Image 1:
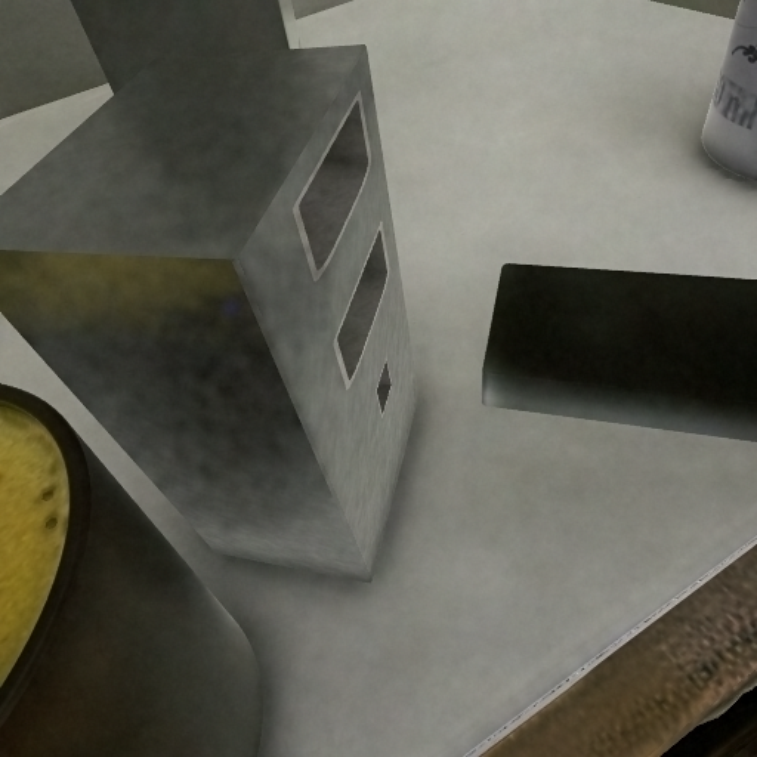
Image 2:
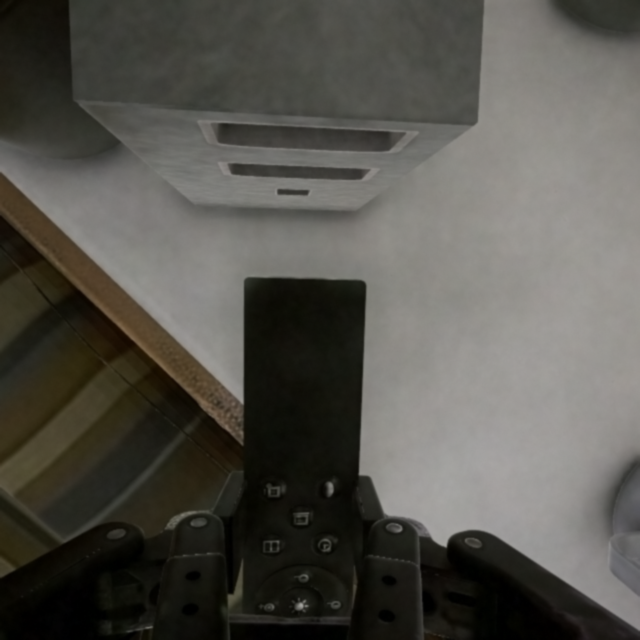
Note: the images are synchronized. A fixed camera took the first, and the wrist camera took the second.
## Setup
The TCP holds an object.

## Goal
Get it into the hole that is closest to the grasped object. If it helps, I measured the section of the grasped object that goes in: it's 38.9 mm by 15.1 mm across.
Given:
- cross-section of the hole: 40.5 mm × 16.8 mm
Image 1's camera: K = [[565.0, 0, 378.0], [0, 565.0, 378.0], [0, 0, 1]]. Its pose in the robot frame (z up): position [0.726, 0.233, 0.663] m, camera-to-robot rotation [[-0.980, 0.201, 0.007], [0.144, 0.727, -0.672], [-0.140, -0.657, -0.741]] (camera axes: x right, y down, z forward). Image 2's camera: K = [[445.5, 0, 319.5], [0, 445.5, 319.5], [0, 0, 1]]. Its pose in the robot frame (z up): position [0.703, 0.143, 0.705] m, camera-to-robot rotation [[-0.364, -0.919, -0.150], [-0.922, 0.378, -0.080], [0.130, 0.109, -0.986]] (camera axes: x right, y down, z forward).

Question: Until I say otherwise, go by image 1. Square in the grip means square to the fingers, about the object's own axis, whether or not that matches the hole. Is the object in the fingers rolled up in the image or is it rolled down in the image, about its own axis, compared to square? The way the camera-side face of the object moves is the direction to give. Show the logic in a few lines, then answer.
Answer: Across its leading end, its midline runs from [480, 391] to [500, 282]
Square in the fingers, that would run from [480, 395] to [500, 278]
So it's rolled about 5° up in the image
Answer: Up

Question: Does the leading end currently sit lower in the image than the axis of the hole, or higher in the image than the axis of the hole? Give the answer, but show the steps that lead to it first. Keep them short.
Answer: Leading end at [491, 333], hole at [365, 304]
Gap along the axis ≈ 31.3 mm
Pushed straight in, it lands at [375, 324]
Its miss has a component of 20.1 px down in the image
Scale that way ≈ 3.82 px/mm
Offset = 20.1 / 3.82 = 5.3 mm
Answer: Lower

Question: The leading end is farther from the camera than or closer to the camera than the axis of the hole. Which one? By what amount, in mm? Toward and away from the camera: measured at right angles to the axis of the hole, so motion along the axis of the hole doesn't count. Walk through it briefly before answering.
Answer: Image 1: leading end at [491, 333], hole at [365, 304]
Image 2: leading end at [304, 277], hole at [298, 172]
Let g be the gap along the axis, d the offset away from image 1's camera, and s the offset downward in image 1
s ≈ 5.3 mm
In image 1 it looks 32.7 mm out along the axis: 0.96 g + 0.3 d - 0.01 s = 32.7
In image 2 it looks 2.4 mm across the axis (right is positive): 0.67 d - 0.75 s = 2.4
Solving: g = 31.1 mm, d = 9.5 mm
Answer: Farther, 9.5 mm

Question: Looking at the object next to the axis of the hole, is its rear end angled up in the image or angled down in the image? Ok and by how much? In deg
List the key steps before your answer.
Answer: Leading end at [491, 333]
50 mm back along its center line: [705, 355]
If it were straight, that would be at [707, 348]
The difference has a component of 7.3 px down in the image
At about 4.27 px/mm, that's 7.3 / 4.27 = 1.7 mm
Its rear end leans asin(1.7 / 50) = 2° that way, so its leading end points up in the image
Answer: Down, 2 deg
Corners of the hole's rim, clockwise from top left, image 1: [380, 228], [388, 277], [350, 385], [336, 338]
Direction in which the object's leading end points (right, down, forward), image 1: [-0.96, -0.13, 0.24]
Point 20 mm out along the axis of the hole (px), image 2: [297, 240]
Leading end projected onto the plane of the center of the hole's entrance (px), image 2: [306, 180]

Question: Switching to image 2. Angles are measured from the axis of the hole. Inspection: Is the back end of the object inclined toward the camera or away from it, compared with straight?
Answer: The back end is inclined 2° away from the camera.

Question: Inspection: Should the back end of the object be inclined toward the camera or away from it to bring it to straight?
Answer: The back end should be inclined 2° toward the camera.

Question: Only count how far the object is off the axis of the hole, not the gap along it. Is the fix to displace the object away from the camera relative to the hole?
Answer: No

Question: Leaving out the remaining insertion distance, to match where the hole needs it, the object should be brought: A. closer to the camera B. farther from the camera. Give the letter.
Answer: A

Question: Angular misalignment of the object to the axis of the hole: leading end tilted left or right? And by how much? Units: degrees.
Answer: Right, 1 deg
